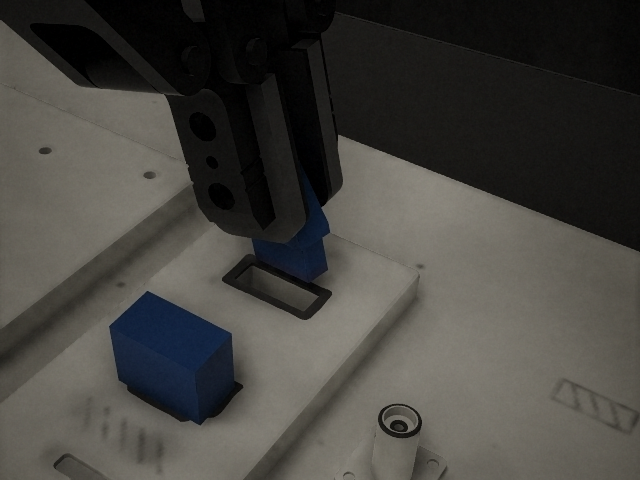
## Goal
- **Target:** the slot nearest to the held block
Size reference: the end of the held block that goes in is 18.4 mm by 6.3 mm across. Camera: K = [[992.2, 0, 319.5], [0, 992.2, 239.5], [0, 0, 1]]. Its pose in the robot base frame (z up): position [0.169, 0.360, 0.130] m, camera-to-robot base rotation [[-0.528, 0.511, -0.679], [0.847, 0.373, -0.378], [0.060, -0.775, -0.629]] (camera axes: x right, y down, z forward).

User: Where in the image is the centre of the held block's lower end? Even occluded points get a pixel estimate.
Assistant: (291, 263)
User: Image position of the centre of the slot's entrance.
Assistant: (277, 286)
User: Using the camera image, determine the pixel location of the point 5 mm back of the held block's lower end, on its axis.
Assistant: (287, 245)
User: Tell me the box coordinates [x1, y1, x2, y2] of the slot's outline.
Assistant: [233, 261, 321, 312]
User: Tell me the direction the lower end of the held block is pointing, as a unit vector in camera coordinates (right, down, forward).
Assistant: [0.16, 0.83, 0.53]
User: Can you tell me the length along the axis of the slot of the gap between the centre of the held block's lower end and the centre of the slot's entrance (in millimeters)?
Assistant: 3.0
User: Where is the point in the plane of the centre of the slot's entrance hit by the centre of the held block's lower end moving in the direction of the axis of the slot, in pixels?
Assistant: (290, 273)
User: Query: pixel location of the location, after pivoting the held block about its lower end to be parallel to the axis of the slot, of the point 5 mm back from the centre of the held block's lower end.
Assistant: (292, 247)
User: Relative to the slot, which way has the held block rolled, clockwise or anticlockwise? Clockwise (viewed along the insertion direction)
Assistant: clockwise
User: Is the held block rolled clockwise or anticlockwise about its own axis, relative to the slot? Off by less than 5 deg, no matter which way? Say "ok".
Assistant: clockwise
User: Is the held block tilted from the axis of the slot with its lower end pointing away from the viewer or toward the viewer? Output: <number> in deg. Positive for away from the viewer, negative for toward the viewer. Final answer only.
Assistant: -7
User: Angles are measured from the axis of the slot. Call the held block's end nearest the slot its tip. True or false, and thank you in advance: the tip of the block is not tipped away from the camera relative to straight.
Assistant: True
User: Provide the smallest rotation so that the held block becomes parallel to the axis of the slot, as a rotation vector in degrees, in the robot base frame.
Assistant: [-14, -1, 0]
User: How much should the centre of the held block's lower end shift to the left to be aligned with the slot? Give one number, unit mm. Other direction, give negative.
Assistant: 3.0
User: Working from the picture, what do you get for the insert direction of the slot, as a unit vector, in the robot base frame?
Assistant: [0.00, 0.00, -1.00]
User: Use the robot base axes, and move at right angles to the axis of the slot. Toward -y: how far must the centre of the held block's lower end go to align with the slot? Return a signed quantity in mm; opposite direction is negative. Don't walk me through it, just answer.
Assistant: 0.1
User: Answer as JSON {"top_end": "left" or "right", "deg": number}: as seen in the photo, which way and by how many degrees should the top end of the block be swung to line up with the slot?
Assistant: {"top_end": "right", "deg": 12}
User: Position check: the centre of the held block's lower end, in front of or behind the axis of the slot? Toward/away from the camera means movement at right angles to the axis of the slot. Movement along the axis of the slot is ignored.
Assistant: behind
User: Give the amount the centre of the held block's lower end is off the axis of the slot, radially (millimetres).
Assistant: 5.6
